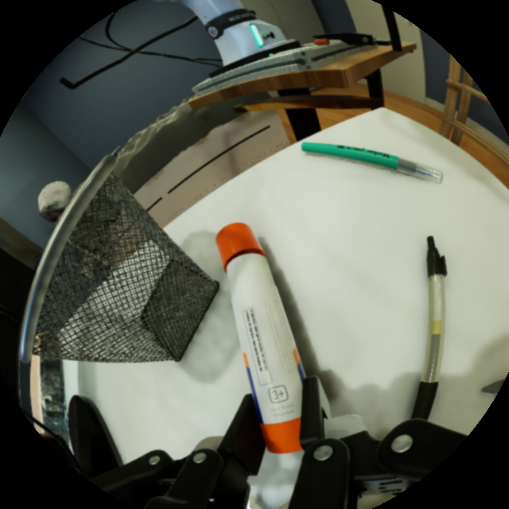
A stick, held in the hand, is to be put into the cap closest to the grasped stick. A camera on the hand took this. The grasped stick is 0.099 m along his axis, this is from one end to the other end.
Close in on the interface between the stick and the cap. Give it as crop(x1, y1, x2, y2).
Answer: crop(190, 180, 450, 440)
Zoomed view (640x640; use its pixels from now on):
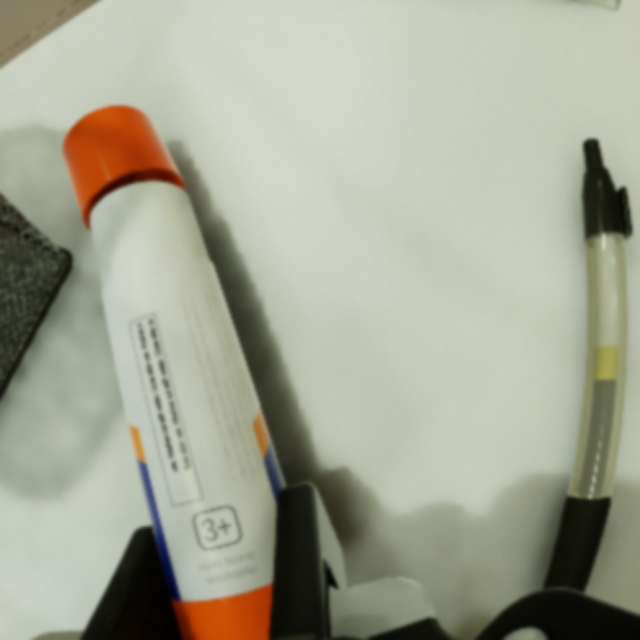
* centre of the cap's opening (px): x=135, y=206
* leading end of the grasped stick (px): x=140, y=214
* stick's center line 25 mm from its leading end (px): x=164, y=307
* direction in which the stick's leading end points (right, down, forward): [-0.23, -0.76, 0.61]
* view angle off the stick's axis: 56 degrees
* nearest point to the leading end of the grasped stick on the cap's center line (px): x=141, y=221
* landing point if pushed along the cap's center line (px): x=134, y=199
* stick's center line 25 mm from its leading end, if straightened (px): x=178, y=302

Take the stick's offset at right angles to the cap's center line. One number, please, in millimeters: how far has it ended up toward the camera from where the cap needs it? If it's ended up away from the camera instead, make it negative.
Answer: +2.8 mm

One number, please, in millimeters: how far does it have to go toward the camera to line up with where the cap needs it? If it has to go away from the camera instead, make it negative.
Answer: -2.8 mm

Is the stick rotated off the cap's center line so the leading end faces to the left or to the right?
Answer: right

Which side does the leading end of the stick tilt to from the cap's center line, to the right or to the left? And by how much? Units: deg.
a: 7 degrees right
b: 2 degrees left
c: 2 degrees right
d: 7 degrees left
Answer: a
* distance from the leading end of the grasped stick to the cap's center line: 0.28 cm
